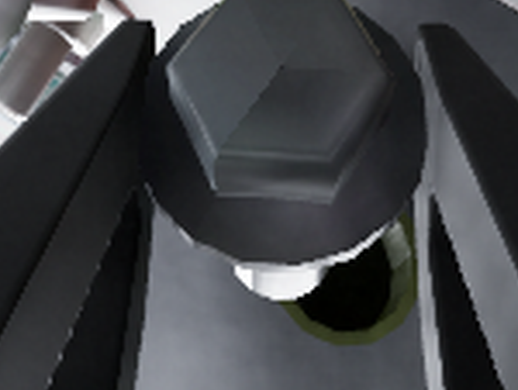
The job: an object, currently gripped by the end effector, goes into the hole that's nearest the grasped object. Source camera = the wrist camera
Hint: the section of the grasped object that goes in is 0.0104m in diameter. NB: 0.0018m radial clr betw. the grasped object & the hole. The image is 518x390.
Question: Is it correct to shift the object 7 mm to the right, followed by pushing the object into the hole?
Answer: Not yet. Swing the object's rear end 17° toward the bottom of the picture, pivoting on its leading end. Then make that move, and slide it straight in.
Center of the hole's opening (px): [346, 260]
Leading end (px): [282, 250]
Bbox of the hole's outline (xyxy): [282, 191, 410, 331]
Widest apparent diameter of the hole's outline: 140 px
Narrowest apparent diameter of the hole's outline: 127 px
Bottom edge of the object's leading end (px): [282, 304]
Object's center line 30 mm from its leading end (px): [281, 104]
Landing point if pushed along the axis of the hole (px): [280, 258]
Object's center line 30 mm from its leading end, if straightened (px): [286, 216]
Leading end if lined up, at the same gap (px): [351, 252]
